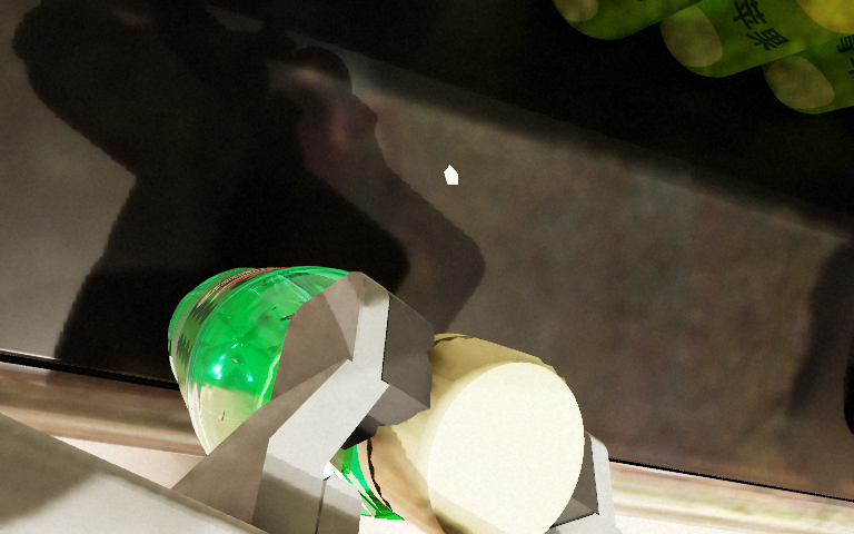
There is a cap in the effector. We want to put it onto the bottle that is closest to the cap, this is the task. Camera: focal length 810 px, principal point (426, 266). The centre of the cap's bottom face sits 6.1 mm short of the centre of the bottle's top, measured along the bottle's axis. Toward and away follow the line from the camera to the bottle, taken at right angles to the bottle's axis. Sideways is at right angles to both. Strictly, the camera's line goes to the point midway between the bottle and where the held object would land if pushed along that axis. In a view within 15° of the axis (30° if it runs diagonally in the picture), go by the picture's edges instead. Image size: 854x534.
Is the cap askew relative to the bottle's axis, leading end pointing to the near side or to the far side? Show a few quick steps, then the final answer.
Leading end at (440, 426)
10 mm back along its center line: (476, 442)
If it were straight, that would be at (464, 437)
The difference has a component of 13.5 px to the far side
At about 6.03 px/mm, that's 13.5 / 6.03 = 2.2 mm
Its back end leans asin(2.2 / 10) = 13° that way, so its leading end points to the near side
Answer: near side

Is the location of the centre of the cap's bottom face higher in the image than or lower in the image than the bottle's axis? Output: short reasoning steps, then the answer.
Leading end at (440, 426), bottle at (413, 449)
Gap along the axis ≈ 6.1 mm
Pushed straight on, it lands at (428, 419)
Its miss has a component of 32.9 px toward the top of the picture
Scale that way ≈ 6.03 px/mm
Offset = 32.9 / 6.03 = 5.5 mm
Answer: higher

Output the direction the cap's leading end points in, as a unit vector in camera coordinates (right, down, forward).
[-0.53, -0.08, 0.85]
